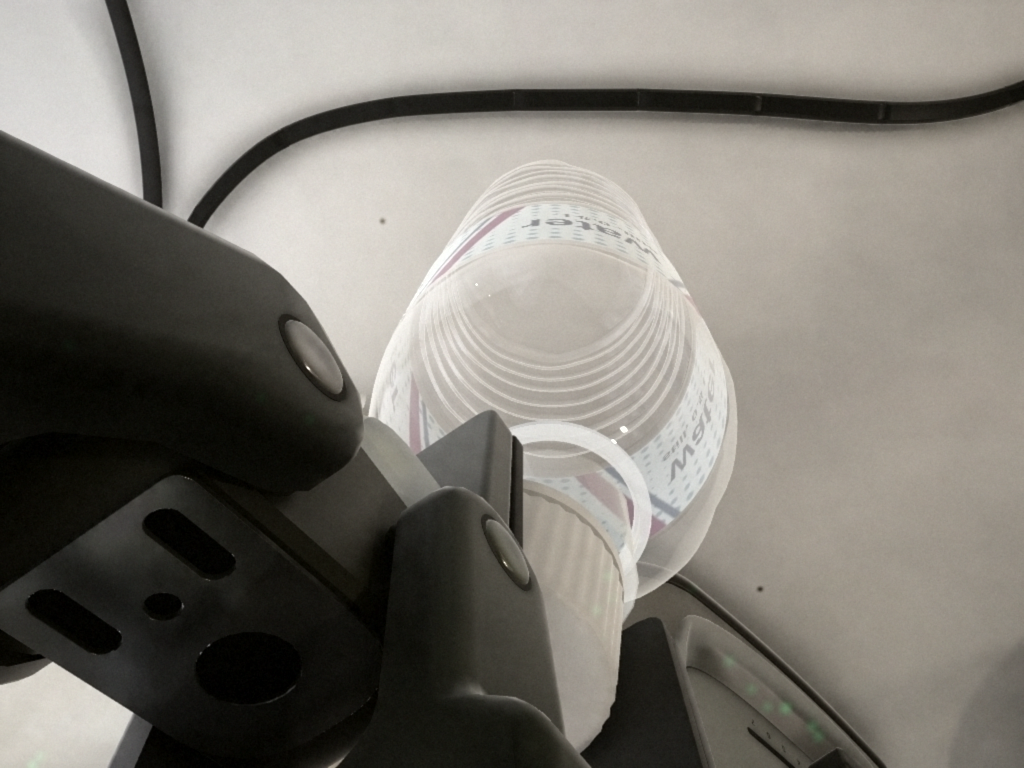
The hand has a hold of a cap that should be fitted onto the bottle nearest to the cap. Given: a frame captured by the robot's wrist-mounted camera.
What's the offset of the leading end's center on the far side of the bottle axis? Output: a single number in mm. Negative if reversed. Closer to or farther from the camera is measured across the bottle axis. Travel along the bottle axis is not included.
-2
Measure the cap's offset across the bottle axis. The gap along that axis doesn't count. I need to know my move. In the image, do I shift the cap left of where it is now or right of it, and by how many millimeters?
Right of it, 5 mm
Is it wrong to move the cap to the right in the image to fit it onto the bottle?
No
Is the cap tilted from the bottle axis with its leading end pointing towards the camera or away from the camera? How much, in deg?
Towards, 1 degree
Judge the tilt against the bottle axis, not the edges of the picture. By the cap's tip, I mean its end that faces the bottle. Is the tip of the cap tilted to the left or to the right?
The tip is tilted to the right.
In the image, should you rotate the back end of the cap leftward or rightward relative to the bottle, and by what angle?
Rightward, 6°
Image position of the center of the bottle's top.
(547, 581)
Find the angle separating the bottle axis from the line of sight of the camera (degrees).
32 degrees
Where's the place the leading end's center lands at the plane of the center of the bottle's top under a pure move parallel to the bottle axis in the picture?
(509, 563)
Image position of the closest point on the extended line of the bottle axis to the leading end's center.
(547, 599)
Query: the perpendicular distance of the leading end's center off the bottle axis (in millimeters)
5 mm
